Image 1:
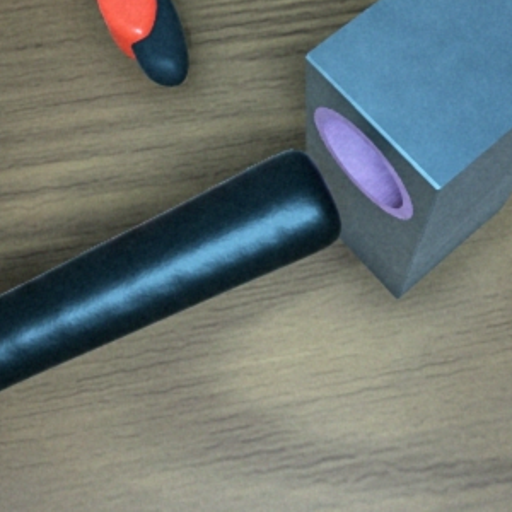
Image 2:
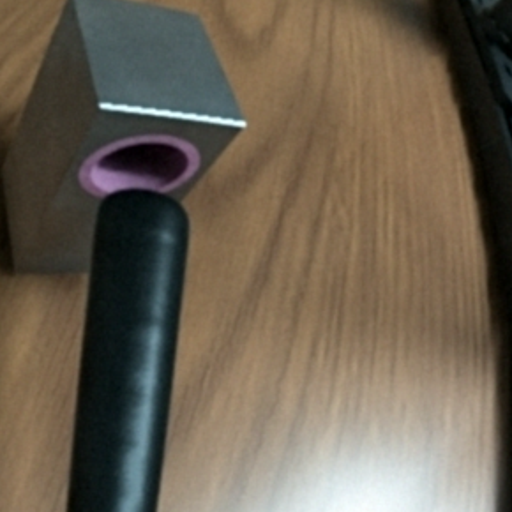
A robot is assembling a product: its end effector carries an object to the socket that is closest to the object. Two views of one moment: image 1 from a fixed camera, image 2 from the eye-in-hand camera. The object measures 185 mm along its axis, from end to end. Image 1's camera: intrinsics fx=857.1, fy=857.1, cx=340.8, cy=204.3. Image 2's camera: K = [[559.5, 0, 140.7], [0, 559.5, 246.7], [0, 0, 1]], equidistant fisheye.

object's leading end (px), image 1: (328, 188)
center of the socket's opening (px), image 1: (362, 163)
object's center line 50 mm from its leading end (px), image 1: (72, 308)
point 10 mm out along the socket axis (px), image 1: (320, 197)
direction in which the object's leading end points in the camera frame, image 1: [0.90, -0.42, 0.06]
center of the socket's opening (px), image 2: (140, 169)
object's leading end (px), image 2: (145, 201)
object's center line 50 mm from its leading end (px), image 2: (117, 453)
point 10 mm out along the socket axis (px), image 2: (151, 209)
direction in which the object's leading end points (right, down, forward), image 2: [0.10, -0.89, 0.44]
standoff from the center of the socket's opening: 8 mm
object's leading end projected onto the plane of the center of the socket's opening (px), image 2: (137, 171)
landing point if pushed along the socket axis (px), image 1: (360, 163)
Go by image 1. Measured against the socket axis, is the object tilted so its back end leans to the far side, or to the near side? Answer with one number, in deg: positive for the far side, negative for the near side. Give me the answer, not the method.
+12
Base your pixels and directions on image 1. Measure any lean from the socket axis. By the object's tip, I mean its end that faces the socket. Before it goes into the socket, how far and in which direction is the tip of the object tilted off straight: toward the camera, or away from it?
12° toward the camera
